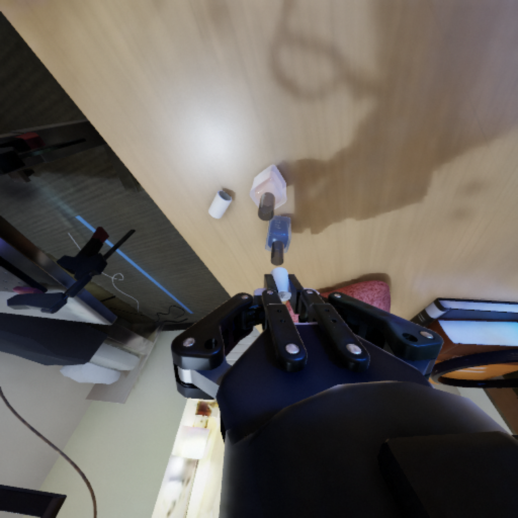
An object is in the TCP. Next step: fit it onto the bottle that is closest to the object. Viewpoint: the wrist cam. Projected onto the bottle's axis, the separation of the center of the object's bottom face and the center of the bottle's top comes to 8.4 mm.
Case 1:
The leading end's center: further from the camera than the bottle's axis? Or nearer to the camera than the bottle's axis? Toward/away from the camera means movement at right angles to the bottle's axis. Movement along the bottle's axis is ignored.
Further
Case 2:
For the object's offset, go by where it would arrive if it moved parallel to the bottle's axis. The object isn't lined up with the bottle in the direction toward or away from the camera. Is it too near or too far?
Too far
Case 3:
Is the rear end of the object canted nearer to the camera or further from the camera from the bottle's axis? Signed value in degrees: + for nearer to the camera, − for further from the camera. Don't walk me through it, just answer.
0.0
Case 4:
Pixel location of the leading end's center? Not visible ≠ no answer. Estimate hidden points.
(278, 273)
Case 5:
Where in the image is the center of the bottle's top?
(277, 261)
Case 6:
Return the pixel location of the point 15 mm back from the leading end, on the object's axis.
(280, 285)
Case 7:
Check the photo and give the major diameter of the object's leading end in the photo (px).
17 px
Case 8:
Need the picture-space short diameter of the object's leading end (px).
11 px
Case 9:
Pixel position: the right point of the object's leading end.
(287, 272)
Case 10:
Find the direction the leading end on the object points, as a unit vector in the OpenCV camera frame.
[-0.04, -0.70, 0.71]
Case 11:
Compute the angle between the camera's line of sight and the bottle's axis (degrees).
45.5°
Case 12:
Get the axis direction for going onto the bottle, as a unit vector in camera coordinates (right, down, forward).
[0.10, -0.70, 0.70]
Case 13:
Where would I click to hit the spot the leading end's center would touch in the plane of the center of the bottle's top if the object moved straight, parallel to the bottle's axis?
(279, 267)
